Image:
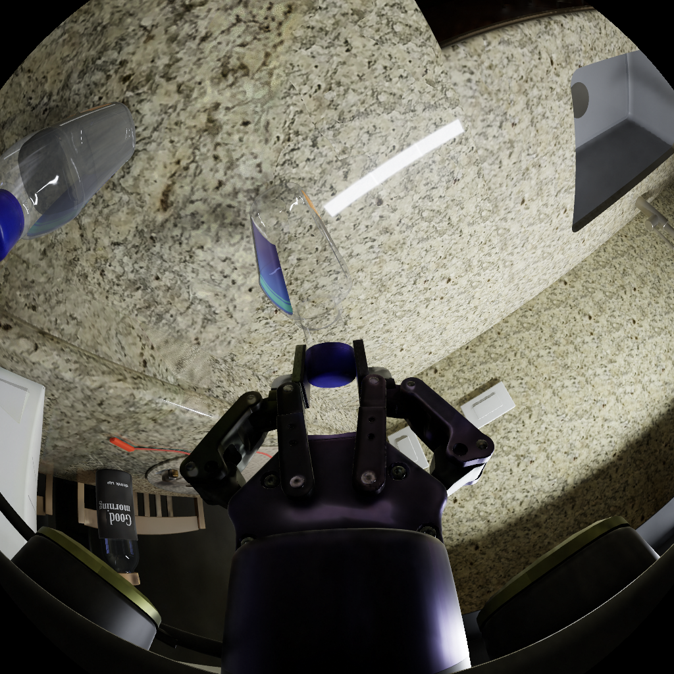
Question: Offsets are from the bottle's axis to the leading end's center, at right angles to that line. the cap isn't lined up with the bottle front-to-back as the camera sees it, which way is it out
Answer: back, away from the camera
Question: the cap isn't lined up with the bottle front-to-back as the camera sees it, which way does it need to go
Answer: forward, toward the camera
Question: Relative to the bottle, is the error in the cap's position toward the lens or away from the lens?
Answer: Away from the lens
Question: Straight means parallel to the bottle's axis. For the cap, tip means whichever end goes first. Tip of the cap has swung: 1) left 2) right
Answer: 2
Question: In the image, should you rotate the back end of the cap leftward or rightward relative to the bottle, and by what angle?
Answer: Rightward, 13.6°
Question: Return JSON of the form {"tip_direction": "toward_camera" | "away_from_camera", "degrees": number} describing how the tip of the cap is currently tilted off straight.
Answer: {"tip_direction": "toward_camera", "degrees": 7.6}
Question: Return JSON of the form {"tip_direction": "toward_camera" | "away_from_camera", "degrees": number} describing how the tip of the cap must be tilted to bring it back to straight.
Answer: {"tip_direction": "away_from_camera", "degrees": 7.6}
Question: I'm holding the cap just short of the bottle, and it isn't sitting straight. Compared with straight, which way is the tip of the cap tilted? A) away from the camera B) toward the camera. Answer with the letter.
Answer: B
